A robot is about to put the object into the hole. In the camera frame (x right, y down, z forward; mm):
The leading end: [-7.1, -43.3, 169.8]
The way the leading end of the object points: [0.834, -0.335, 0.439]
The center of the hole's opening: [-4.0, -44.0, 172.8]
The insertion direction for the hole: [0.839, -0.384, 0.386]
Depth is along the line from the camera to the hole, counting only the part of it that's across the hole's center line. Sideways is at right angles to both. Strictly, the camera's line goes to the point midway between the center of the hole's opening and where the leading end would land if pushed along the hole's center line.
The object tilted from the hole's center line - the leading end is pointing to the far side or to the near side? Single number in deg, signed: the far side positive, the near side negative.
3
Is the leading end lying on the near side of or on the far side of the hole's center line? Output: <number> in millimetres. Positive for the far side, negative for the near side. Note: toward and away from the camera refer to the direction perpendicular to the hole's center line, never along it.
-1
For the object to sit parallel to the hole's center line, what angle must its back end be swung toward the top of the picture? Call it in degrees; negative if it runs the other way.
-3
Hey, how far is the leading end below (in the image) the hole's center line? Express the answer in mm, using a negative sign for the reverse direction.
-1
